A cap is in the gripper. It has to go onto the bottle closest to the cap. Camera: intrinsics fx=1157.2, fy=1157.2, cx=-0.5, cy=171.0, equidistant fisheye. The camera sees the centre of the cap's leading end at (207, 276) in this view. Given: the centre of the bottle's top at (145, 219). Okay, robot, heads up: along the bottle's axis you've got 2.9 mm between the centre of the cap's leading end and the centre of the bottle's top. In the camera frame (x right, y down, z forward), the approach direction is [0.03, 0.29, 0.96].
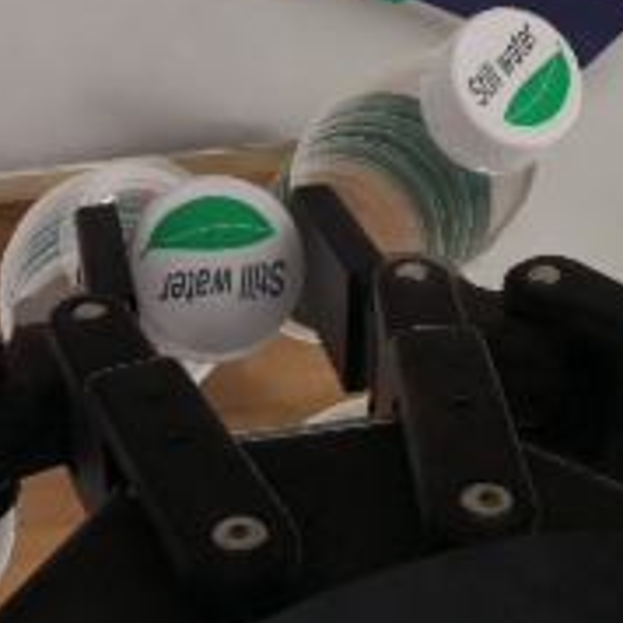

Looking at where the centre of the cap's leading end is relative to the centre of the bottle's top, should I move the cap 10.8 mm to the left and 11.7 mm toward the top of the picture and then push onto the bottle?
No. Swing the cap's back end 2° toward the top of the picture, pivoting on its bottom. Then make that move, and slide it straight on.
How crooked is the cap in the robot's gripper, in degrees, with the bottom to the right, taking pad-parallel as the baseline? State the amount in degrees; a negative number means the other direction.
0
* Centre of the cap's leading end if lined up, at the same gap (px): (147, 215)
